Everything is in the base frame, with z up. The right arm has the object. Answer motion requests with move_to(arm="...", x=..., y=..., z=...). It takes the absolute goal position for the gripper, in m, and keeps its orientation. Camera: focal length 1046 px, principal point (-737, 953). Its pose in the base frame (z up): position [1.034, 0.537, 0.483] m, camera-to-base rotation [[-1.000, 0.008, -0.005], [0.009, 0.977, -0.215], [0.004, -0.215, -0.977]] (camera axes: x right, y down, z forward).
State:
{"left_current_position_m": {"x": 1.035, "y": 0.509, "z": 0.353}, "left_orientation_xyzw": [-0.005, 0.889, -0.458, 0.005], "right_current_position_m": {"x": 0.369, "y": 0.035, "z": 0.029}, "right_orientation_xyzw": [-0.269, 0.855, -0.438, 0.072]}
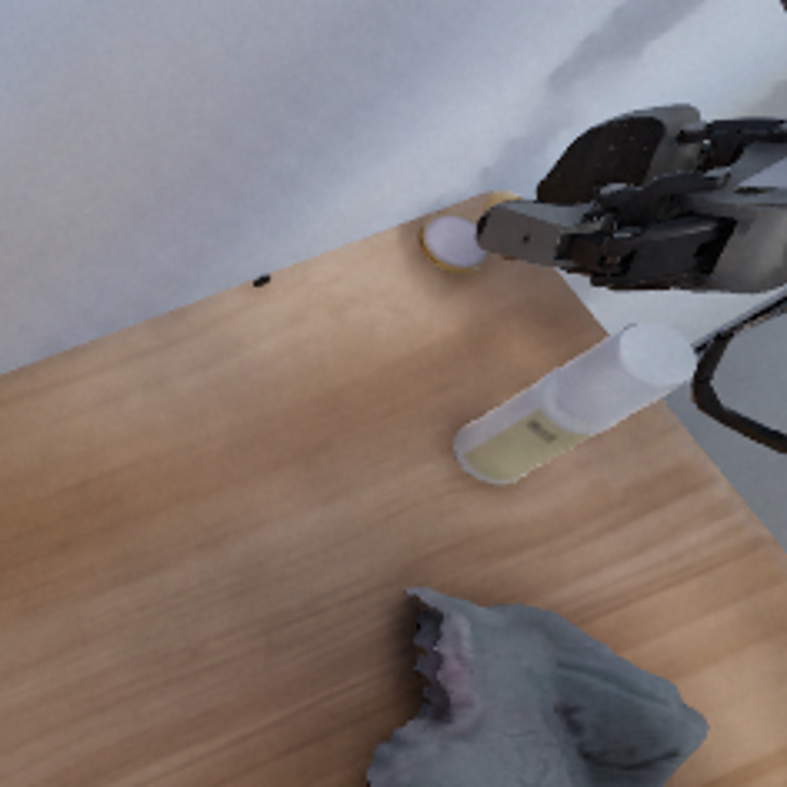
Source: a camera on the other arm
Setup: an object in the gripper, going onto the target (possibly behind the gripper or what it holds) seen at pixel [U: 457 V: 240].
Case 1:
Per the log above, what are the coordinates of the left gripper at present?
{"x": 1.035, "y": 0.509, "z": 0.353}
